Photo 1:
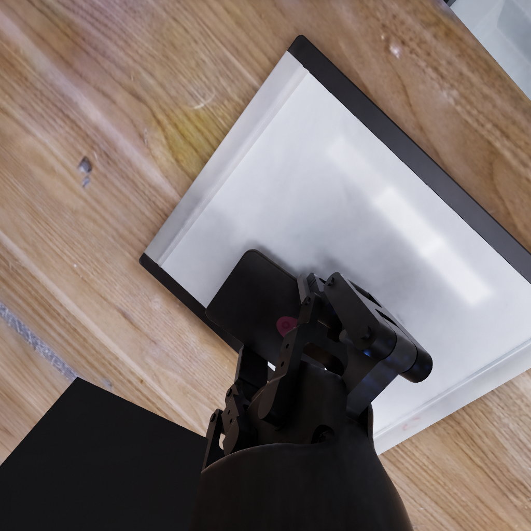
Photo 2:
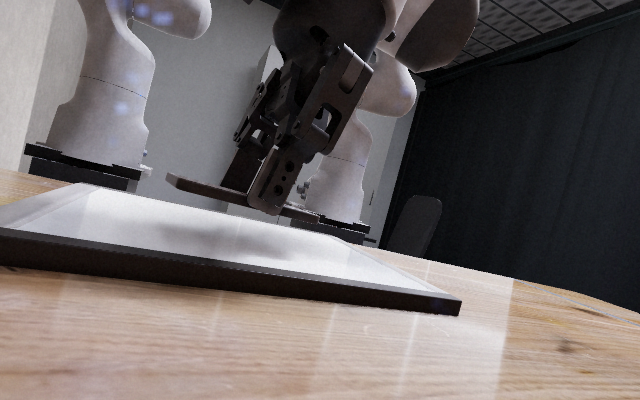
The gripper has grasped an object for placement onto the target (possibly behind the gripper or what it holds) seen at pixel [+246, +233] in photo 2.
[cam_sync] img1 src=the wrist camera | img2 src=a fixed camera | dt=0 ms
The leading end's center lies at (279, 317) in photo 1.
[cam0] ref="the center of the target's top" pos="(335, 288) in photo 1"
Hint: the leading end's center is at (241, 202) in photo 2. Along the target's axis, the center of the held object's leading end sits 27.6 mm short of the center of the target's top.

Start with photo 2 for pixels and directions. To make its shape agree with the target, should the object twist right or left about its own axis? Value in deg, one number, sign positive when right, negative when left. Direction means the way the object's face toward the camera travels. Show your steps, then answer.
Across its leading end, its midline runs from (169, 184) to (299, 217)
Matched to the target, that would run from (168, 183) to (302, 219)
So it's rolled about 7° right
Final answer: -7
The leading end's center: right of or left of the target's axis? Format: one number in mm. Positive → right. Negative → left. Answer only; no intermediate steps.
-9.3
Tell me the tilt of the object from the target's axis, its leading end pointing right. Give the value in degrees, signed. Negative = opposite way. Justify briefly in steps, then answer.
Leading end at (241, 202)
10 mm back along its center line: (245, 189)
If it were straight, that would be at (245, 189)
The difference has a component of 0.4 px right
At about 1.45 px/mm, that's 0.4 / 1.45 = 0.3 mm
Its tail end leans asin(0.3 / 10) = 2° that way, so its leading end points left
Final answer: -2
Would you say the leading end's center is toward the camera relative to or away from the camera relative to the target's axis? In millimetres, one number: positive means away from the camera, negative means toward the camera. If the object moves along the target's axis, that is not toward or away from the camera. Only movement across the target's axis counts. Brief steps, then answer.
Photo 2: leading end at (241, 202), target at (246, 233)
Photo 1: leading end at (279, 317), target at (335, 288)
Let g be the gap along the axis, d the offset away from photo 2's camera, and s the offset to the right in photo 2
s ≈ -9.3 mm
In photo 2 it looks 20.2 mm out along the axis: 0.99 g + 0.17 d = 20.2
In photo 1 it looks -40.9 mm across the axis (right is positive): 0.87 d + 0.49 s = -40.9
Solving: g = 27.6 mm, d = -41.8 mm
Final answer: -41.8
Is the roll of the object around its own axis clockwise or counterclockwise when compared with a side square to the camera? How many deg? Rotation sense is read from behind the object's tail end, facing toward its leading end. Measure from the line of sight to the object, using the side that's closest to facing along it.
counterclockwise, 19°
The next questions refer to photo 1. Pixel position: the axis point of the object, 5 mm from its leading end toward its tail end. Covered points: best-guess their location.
(279, 321)
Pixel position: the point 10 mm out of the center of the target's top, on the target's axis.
(335, 293)
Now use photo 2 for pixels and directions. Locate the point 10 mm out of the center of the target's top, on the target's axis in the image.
(249, 222)
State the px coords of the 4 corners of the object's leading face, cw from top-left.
(163, 180), (282, 211), (321, 226), (176, 189)
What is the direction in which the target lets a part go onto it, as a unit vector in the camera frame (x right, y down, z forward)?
[-0.26, 0.97, 0.02]
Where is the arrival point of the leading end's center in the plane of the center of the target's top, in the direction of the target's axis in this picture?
(231, 240)
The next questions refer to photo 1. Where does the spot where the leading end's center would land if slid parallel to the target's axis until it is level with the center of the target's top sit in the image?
(285, 303)
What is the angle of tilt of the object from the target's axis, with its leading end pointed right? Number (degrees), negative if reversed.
-2
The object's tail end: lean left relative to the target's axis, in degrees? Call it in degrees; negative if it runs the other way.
-2
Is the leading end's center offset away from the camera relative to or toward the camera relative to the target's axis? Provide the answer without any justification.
away
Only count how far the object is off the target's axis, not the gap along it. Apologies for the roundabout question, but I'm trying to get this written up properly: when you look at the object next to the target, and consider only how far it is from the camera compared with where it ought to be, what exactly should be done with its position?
Move it closer to the camera
